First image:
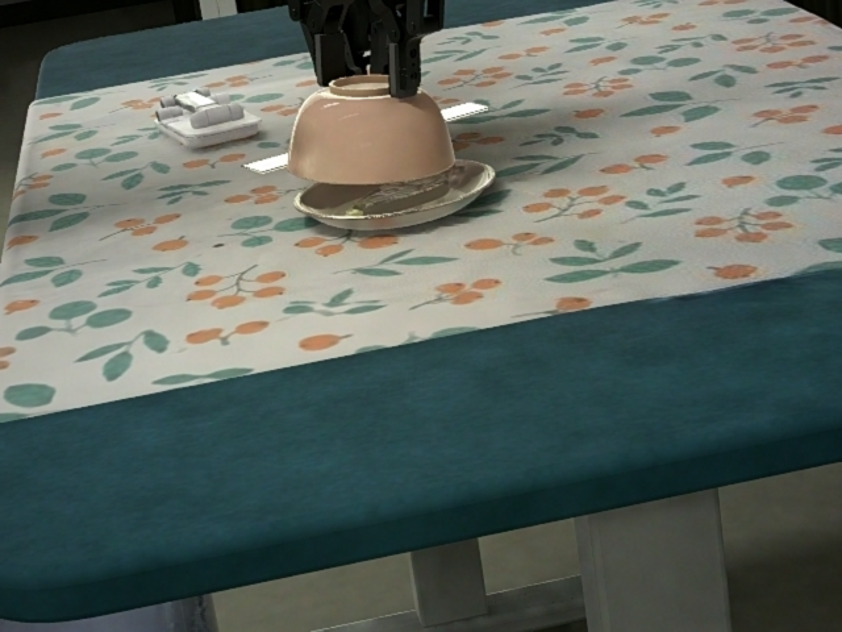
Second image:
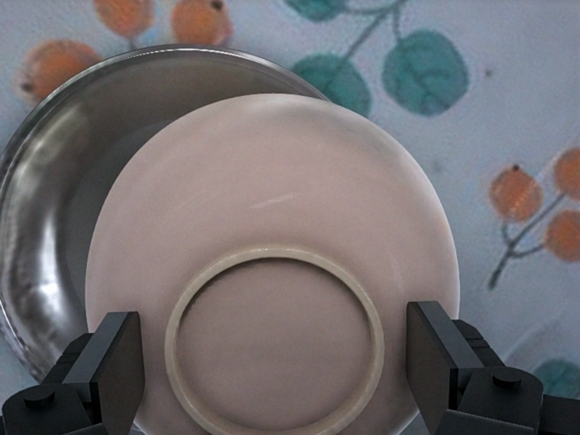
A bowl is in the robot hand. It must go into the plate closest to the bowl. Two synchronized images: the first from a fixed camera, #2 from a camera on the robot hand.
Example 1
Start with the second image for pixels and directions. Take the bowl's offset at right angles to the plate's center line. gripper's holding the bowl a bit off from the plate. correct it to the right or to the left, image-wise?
to the left
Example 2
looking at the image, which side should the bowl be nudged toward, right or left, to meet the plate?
left
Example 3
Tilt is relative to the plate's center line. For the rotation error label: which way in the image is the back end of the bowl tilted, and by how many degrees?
Left, 3.2°
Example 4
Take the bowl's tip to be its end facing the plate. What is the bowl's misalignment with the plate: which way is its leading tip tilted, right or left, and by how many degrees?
Right, 3.2 degrees
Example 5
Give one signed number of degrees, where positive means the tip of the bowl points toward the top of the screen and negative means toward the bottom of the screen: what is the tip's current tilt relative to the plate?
5.0
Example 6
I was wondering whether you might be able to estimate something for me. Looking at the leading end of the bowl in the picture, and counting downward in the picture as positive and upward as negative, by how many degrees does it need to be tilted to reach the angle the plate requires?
+5.0°
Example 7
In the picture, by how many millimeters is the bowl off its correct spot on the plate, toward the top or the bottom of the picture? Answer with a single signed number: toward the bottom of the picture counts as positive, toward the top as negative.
+5.5 mm
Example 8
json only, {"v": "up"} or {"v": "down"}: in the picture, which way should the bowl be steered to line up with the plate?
{"v": "up"}
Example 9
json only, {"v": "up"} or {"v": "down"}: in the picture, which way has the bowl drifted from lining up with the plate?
{"v": "down"}
